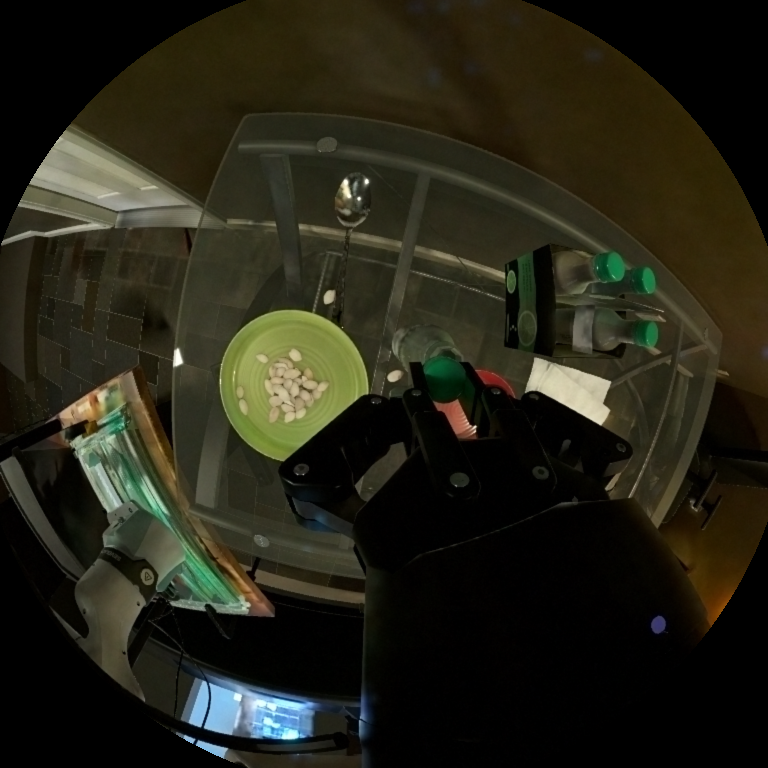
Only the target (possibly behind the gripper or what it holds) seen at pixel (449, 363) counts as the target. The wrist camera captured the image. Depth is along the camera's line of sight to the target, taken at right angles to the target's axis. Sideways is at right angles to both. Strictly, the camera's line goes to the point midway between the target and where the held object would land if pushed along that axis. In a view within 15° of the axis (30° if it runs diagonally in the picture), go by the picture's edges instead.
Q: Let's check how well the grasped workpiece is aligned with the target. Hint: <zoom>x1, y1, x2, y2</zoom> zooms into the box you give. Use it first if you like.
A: <zoom>380, 340, 480, 440</zoom>
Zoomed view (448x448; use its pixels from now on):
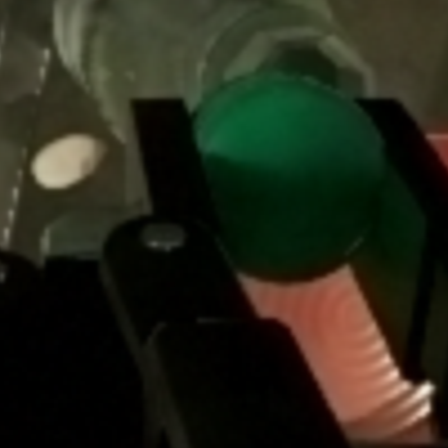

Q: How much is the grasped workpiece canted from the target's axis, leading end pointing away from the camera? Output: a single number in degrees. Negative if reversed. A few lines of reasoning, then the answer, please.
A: If it were straight, the grasped workpiece would be seen about 18° from end-on
It's seen about 14° from end-on
Its tail end leans 18 - 14 = 4° towards the camera, so its leading end points away from the camera
So: 4

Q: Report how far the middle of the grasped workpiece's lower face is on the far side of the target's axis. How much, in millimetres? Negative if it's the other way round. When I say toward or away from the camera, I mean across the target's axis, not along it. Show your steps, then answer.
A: Leading end at (268, 164), target at (311, 103)
Gap along the axis ≈ 10.0 mm
Pushed straight on, it lands at (250, 151)
Its miss has a component of 26.9 px towards the camera
Scale that way ≈ 6.76 px/mm
Offset = 26.9 / 6.76 = 4.0 mm
So: -4.0

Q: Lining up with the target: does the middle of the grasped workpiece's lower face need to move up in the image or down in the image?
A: up
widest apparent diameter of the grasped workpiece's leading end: 192 px
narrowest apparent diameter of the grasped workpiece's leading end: 184 px
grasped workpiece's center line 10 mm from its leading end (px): (282, 177)
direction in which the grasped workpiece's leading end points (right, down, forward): [0.01, -0.18, 0.98]
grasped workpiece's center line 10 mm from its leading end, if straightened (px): (287, 179)
